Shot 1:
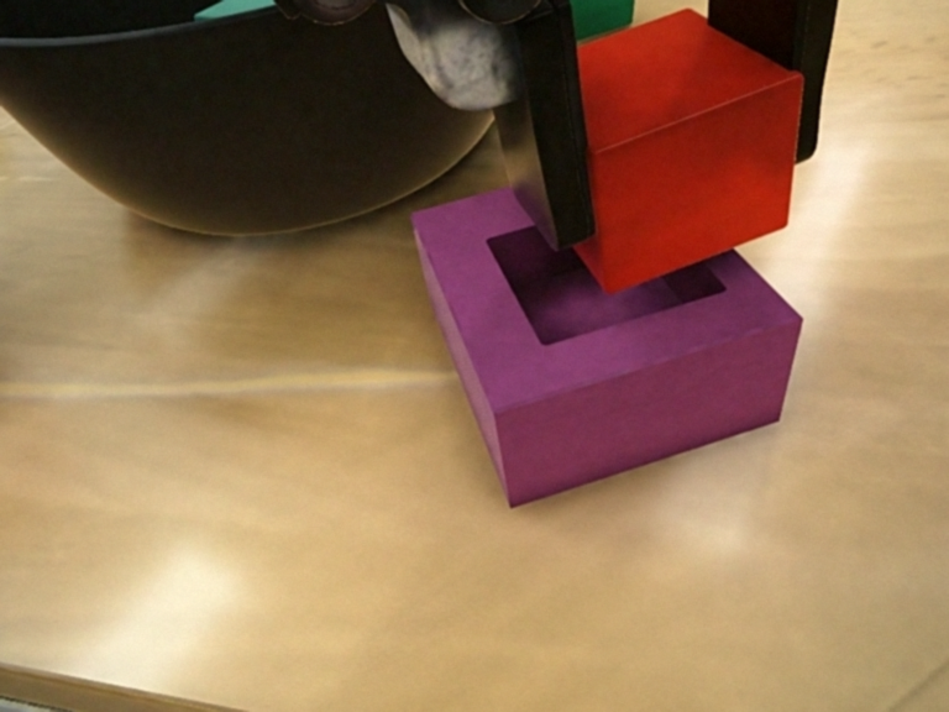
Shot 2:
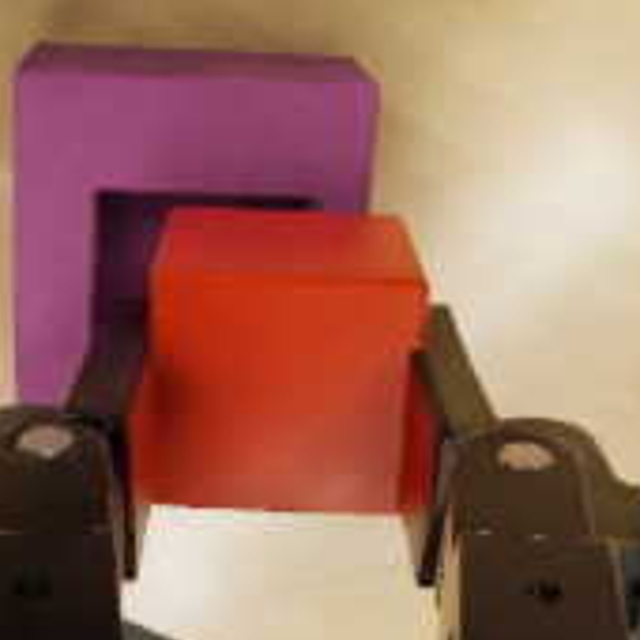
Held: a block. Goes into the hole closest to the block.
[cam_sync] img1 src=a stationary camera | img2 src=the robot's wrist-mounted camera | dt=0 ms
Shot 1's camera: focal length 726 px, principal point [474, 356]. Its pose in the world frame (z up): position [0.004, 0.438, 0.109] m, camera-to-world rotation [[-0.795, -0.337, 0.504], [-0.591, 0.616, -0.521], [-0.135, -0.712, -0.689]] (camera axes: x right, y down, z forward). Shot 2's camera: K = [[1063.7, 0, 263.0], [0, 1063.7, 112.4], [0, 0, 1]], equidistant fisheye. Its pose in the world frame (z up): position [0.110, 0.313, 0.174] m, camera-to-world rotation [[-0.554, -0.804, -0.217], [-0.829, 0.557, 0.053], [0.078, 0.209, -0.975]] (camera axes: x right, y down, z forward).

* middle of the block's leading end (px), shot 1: [653, 213]

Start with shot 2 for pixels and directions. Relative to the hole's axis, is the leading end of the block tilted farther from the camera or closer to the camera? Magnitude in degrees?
farther, 1°
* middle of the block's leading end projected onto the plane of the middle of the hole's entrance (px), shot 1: [652, 244]
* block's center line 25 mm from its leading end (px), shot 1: [646, 81]
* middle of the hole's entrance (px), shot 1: [597, 262]

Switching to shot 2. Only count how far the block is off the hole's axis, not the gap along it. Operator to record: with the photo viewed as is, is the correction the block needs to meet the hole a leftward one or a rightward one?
Leftward

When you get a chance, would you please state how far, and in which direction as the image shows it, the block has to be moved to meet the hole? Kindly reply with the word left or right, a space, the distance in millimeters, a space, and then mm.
left 11.1 mm
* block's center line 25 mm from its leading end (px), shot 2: [283, 396]
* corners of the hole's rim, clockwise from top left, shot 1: [484, 239], [641, 194], [729, 290], [542, 346]
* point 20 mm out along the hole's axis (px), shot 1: [595, 165]
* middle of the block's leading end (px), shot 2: [282, 317]

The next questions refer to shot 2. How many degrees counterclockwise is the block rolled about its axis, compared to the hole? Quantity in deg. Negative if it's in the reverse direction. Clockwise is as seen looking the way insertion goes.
1
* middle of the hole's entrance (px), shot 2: [203, 301]

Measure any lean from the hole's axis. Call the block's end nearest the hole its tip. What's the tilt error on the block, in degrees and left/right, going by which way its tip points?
5° right
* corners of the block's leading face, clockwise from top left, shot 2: [170, 203], [404, 213], [385, 420], [166, 411]
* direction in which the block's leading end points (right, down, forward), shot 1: [0.21, 0.68, 0.70]
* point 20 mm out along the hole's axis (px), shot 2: [207, 357]

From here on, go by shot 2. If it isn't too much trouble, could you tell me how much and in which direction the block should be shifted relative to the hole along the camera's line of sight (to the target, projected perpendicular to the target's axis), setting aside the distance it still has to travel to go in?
1.5 mm toward the camera

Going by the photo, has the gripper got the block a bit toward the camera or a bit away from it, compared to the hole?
A bit away from the camera, 1.5 mm.
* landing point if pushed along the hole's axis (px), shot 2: [277, 299]
